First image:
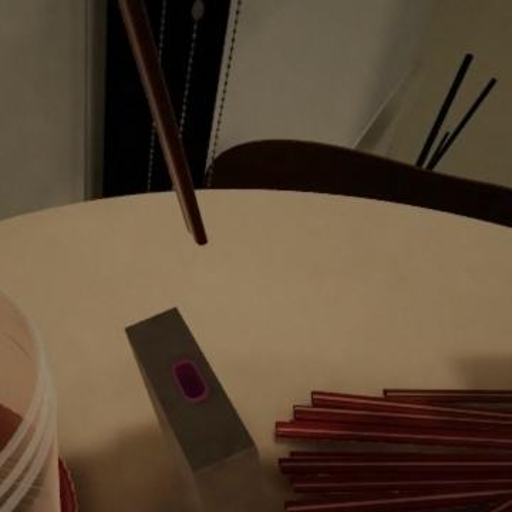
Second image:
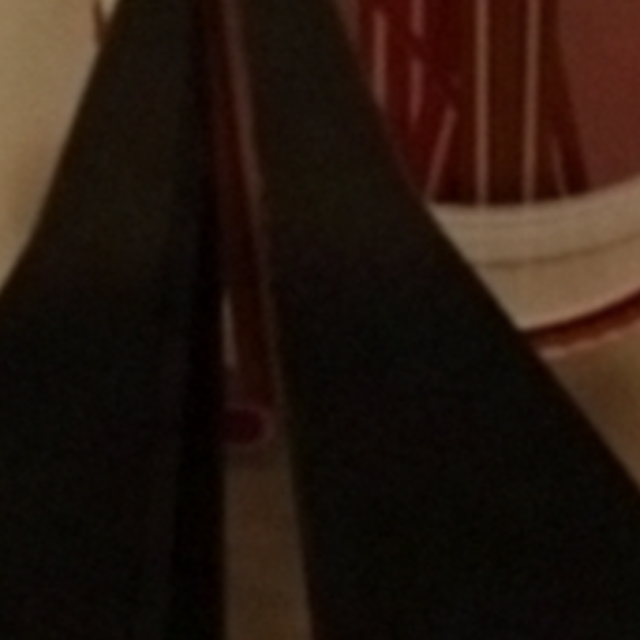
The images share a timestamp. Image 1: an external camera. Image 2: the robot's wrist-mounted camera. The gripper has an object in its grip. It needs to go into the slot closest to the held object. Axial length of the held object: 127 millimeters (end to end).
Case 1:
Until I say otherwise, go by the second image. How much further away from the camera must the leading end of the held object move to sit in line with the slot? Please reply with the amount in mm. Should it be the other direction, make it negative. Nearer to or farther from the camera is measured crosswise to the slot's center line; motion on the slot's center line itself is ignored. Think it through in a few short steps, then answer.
The second image: leading end at (278, 395), slot at (220, 427)
The first image: leading end at (196, 233), slot at (189, 380)
Let g be the gap along the axis, d the offset away from the second image's camera, and s the offset to the right in the second image
s ≈ 5.5 mm
In the second image it looks 1.3 mm out along the axis: 0.45 g + 0.89 d - 0.02 s = 1.3
In the first image it looks 20.5 mm out along the axis: 0.63 g - 0.3 d + 0.72 s = 20.5
Solving: g = 21.8 mm, d = -9.4 mm
=> +9.4
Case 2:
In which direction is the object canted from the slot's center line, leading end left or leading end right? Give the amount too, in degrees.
Left, 2°
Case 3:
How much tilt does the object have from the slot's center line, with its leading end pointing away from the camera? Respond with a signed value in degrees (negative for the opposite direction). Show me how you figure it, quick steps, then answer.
Leading end at (278, 395)
30 mm back along its center line: (249, 180)
If it were straight, that would be at (242, 205)
The difference has a component of 23.7 px farther from the camera
At about 11.8 px/mm, that's 23.7 / 11.8 = 2.0 mm
Its rear end leans asin(2.0 / 30) = 4° that way, so its leading end points closer to the camera
=> -4
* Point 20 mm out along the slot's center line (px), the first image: (166, 293)
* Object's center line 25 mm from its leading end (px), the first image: (147, 61)
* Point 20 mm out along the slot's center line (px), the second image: (195, 321)
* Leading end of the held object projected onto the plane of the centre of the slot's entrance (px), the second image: (300, 508)
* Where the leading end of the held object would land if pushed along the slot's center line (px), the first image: (215, 333)
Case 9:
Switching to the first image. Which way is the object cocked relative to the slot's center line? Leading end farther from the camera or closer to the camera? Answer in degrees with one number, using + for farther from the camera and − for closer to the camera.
0
